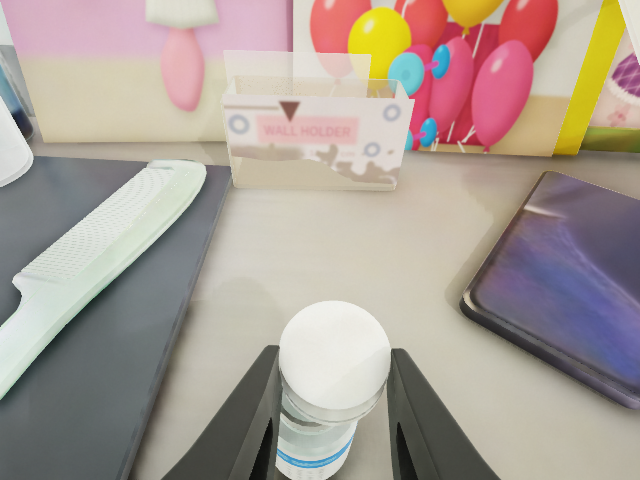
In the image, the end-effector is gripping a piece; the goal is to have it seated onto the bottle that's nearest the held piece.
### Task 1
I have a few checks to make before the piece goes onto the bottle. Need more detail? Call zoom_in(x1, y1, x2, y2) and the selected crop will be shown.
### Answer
zoom_in(220, 270, 410, 460)
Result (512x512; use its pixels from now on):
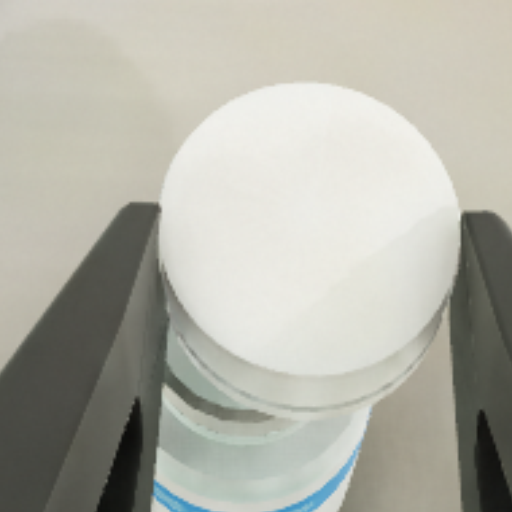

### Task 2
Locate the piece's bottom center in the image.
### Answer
[303, 263]

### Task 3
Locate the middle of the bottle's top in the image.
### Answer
[247, 312]

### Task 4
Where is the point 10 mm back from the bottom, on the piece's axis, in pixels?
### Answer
[308, 222]

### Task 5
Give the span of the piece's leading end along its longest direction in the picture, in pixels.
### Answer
289 px

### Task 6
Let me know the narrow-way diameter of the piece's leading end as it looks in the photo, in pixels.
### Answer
280 px

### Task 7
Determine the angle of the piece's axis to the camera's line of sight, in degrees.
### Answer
20°

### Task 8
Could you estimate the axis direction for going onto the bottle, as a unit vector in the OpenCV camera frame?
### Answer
[-0.03, 0.73, 0.68]

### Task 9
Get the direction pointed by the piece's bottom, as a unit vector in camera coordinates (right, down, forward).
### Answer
[-0.01, 0.64, 0.77]

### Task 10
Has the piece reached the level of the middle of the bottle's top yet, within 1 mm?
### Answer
no

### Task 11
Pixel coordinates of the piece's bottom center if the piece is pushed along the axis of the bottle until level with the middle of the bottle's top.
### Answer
[299, 300]

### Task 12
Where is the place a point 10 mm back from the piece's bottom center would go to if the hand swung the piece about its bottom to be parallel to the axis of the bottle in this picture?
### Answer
[310, 209]

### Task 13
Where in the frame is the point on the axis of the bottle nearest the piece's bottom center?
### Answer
[248, 275]

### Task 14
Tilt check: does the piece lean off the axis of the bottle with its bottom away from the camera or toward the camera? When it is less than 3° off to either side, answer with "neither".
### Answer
away

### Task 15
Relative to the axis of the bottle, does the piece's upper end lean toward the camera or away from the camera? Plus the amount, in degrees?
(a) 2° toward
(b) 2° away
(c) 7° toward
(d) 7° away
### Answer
c

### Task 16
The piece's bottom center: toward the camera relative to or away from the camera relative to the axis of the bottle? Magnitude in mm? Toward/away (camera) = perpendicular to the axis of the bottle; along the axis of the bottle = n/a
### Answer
away, 2 mm

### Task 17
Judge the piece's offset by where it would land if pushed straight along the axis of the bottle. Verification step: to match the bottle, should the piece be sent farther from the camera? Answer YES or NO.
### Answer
NO
